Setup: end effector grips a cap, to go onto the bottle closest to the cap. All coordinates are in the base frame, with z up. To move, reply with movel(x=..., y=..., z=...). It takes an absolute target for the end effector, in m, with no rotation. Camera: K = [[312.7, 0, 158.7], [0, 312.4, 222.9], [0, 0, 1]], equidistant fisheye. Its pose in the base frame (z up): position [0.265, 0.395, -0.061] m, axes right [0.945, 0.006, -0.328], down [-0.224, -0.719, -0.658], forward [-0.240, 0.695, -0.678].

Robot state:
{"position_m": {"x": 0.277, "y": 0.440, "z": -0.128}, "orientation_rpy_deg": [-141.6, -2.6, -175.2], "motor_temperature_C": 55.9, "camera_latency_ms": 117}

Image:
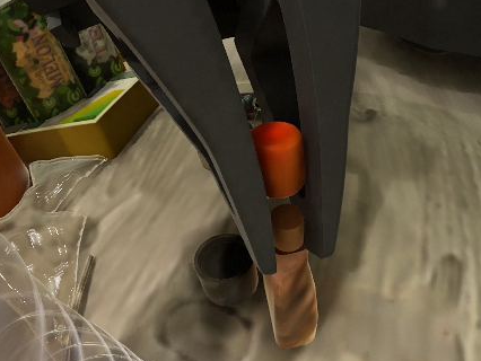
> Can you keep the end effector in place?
movel(x=0.277, y=0.440, z=-0.128)

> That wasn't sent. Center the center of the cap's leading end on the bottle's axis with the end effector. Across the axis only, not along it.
movel(x=0.279, y=0.440, z=-0.128)
